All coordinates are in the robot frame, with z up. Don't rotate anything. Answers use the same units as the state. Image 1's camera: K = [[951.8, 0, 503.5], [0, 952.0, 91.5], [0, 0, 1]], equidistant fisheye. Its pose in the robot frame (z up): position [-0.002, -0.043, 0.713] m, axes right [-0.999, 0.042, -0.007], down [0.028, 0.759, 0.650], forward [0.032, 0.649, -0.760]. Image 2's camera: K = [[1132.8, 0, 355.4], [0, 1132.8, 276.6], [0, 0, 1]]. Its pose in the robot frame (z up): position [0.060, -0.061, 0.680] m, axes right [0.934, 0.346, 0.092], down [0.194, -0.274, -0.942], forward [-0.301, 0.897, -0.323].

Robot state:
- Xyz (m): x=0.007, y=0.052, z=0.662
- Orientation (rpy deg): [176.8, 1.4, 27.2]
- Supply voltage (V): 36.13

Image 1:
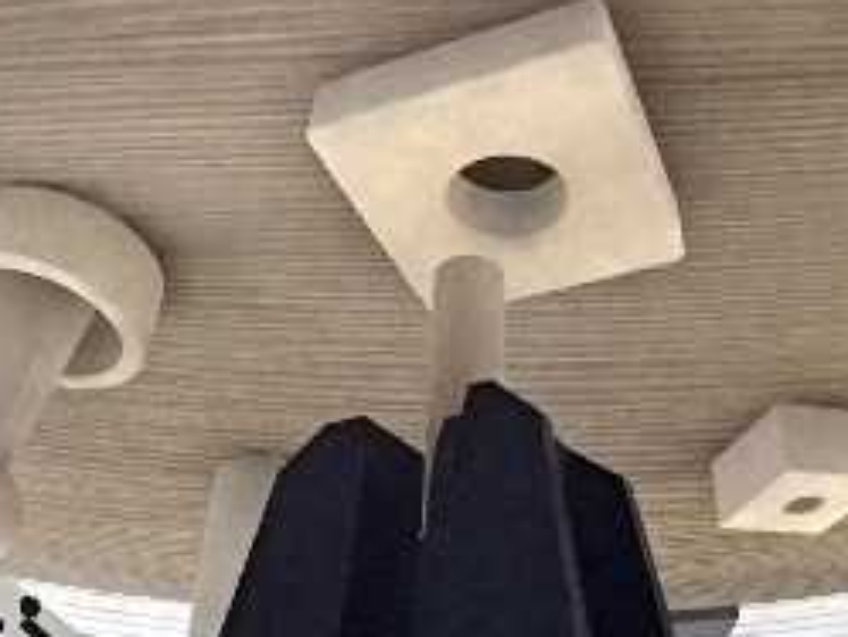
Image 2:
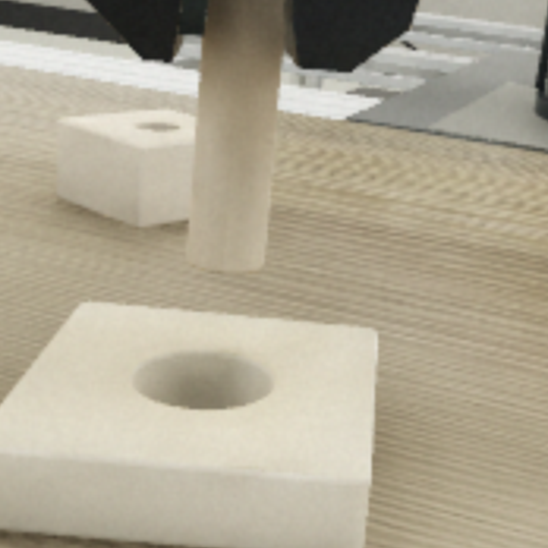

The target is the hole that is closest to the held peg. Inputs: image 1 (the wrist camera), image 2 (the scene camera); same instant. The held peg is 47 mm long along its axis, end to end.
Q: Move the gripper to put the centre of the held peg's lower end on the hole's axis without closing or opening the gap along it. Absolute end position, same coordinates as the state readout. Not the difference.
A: x=0.002, y=0.057, z=0.662

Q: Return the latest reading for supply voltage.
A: 36.13 V
